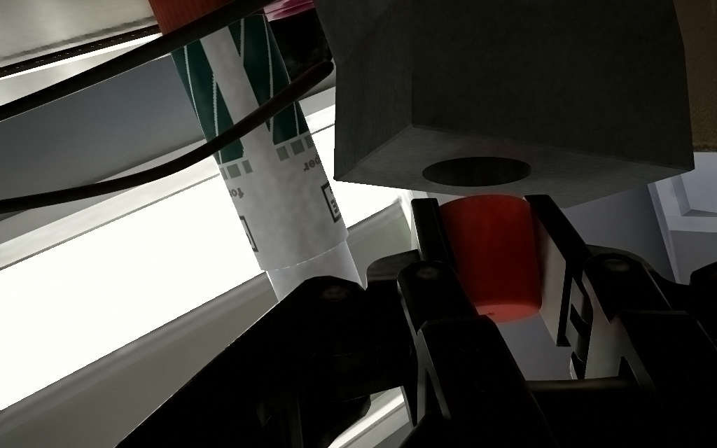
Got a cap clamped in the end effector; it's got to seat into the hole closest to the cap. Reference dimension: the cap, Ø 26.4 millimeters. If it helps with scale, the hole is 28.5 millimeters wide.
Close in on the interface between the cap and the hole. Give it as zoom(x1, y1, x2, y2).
zoom(300, 70, 590, 360)
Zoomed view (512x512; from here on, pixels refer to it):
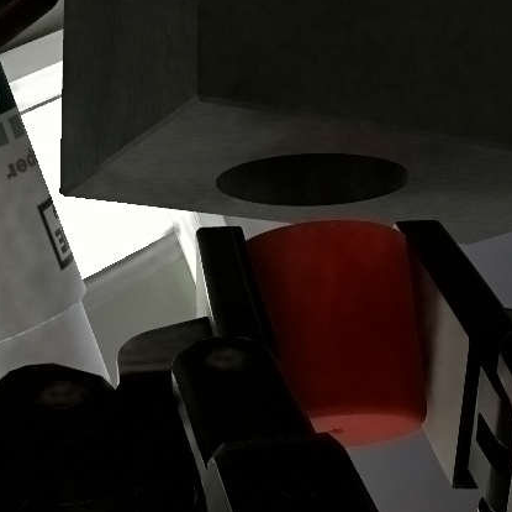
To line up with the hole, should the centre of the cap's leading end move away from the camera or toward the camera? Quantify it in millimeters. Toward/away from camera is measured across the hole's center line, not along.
0 mm
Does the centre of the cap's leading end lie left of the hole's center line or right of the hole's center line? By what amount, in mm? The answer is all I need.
Right, 1 mm
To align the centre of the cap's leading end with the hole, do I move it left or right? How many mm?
Left, 1 mm
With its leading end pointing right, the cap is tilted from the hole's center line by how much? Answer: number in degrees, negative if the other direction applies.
-5
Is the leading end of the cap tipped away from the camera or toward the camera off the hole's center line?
Away
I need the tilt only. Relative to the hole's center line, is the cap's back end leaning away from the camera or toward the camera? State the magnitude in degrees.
Toward, 8 degrees
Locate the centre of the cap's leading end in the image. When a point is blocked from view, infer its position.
(317, 254)
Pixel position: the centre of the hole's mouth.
(311, 181)
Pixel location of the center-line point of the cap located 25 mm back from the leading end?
(335, 421)
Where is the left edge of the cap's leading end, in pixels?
(227, 262)
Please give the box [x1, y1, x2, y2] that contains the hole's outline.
[215, 153, 410, 206]
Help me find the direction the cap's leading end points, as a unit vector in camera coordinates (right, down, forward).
[-0.04, -0.94, 0.35]
